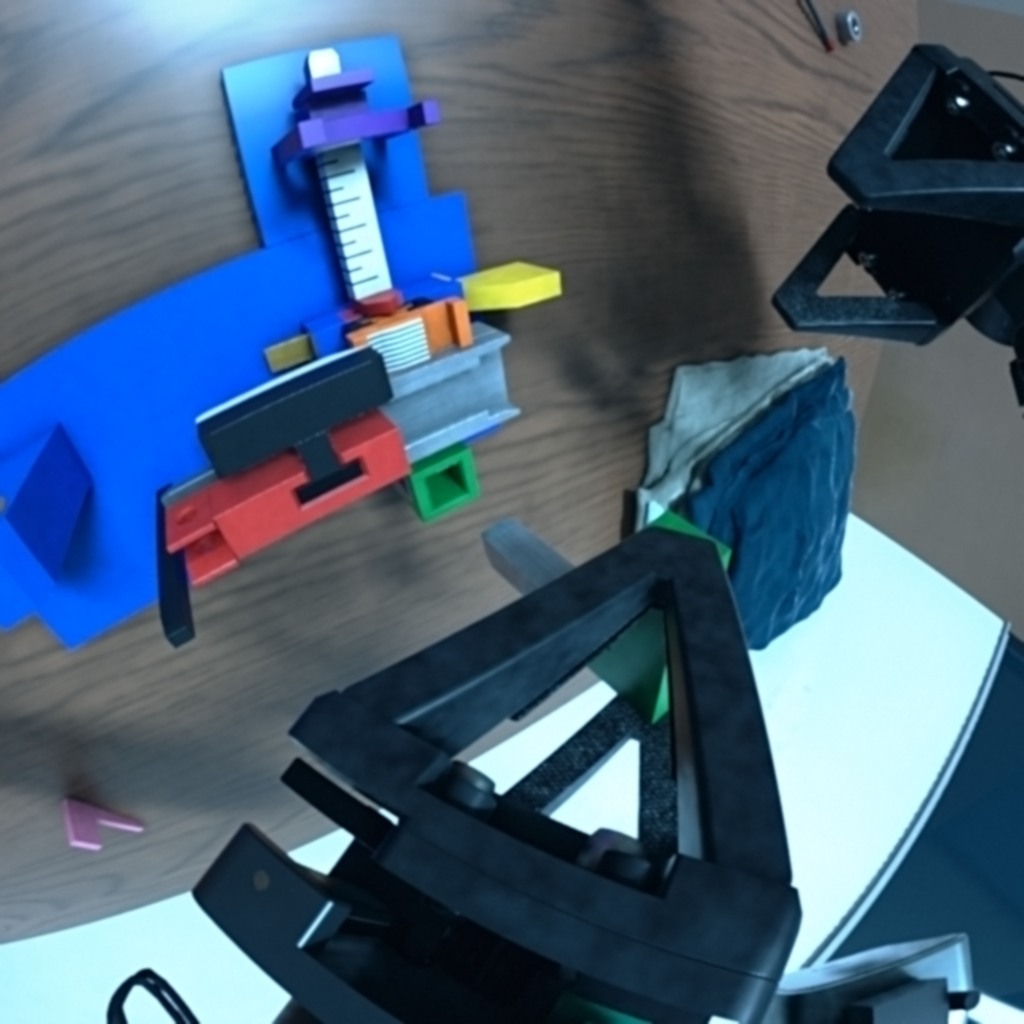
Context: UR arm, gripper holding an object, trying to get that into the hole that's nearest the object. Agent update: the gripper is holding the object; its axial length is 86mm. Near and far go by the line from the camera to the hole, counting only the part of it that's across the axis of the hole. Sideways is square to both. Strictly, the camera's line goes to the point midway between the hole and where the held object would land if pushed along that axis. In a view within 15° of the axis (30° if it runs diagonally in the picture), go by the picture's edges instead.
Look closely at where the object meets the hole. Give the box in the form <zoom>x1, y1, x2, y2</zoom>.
<zoom>360, 410, 570, 620</zoom>
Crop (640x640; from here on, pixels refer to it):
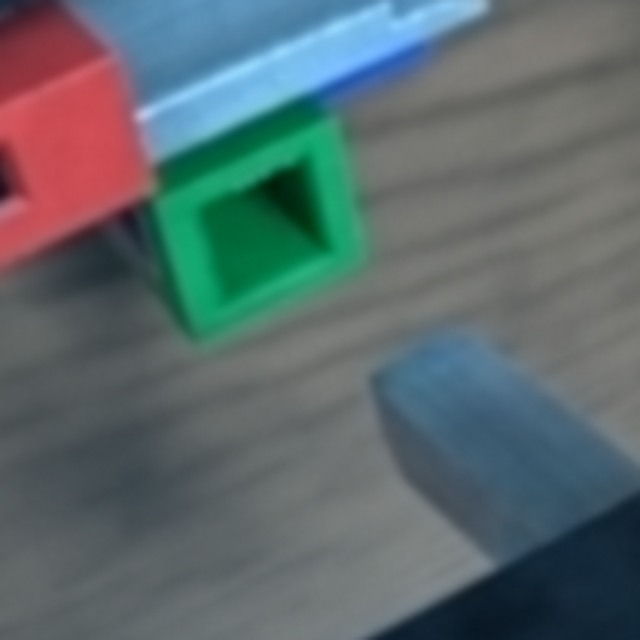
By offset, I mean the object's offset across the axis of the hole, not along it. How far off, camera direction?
9.2 mm too far from the camera.
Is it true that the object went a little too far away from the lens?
Yes
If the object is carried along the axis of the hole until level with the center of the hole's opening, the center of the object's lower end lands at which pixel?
(301,273)
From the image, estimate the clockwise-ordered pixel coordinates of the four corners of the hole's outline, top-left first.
(194,211), (308,156), (331,256), (223,310)
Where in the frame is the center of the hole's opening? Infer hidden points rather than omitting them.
(265,234)
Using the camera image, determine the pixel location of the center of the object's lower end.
(411,384)
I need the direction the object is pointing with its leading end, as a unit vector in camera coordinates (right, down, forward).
[-0.60, -0.47, 0.64]
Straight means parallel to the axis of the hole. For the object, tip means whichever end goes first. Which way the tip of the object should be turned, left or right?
It should be turned to the right.
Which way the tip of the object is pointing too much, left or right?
It points too much to the left.
